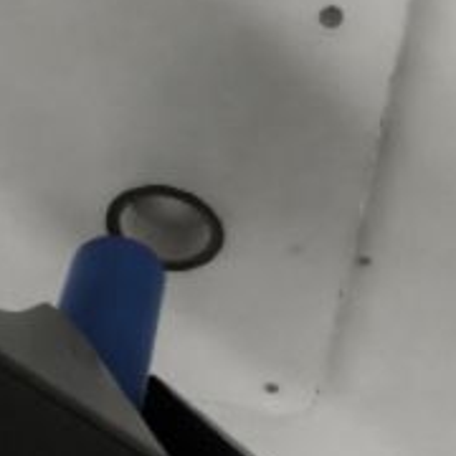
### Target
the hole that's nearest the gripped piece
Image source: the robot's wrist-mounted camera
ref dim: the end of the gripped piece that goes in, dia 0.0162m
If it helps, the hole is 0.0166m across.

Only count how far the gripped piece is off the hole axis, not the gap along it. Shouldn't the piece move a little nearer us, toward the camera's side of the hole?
No
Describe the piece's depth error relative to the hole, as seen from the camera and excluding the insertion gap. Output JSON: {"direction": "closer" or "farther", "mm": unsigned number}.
{"direction": "closer", "mm": 3.7}
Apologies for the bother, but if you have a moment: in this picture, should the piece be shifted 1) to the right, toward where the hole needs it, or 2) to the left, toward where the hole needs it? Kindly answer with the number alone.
1
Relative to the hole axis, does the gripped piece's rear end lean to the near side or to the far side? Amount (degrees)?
10 degrees to the near side
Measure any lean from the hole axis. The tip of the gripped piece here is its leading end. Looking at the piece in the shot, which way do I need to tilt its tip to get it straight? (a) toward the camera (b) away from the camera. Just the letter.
a
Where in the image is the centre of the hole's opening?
[164, 230]
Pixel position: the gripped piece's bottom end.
[118, 273]
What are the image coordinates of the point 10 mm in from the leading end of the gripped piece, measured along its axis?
[108, 312]
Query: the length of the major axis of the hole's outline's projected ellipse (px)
93
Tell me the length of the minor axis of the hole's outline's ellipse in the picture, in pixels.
64
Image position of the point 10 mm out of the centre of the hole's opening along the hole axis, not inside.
[154, 270]
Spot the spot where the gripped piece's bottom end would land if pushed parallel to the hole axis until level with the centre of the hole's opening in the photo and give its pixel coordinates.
[137, 207]
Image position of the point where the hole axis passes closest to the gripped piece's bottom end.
[147, 295]
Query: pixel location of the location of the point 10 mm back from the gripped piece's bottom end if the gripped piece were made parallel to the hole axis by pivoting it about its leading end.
[105, 319]
